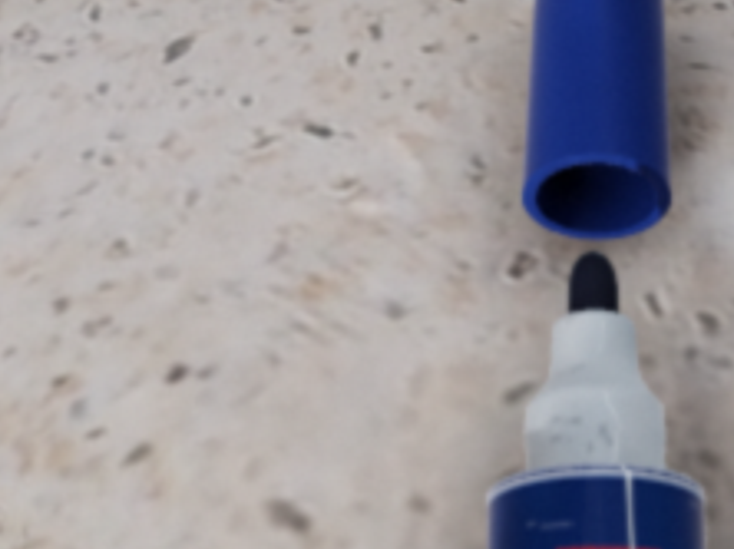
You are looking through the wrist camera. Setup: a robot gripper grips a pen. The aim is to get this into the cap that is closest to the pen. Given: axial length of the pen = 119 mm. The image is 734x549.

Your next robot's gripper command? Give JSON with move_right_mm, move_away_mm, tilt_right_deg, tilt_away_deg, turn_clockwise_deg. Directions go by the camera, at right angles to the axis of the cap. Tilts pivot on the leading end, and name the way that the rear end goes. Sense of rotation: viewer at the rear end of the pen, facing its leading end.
{"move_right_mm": 0.3, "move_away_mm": 8.2, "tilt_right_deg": -1, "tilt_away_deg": -4, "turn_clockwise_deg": 0}
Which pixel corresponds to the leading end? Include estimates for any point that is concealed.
[592, 253]
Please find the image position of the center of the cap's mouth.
[596, 200]
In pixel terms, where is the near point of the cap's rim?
[597, 163]
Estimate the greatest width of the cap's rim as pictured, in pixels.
121
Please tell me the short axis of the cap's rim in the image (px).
69
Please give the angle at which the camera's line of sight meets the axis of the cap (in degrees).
53.5
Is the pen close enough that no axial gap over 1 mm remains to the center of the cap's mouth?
no
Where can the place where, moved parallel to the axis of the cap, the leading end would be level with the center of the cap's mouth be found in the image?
[593, 152]
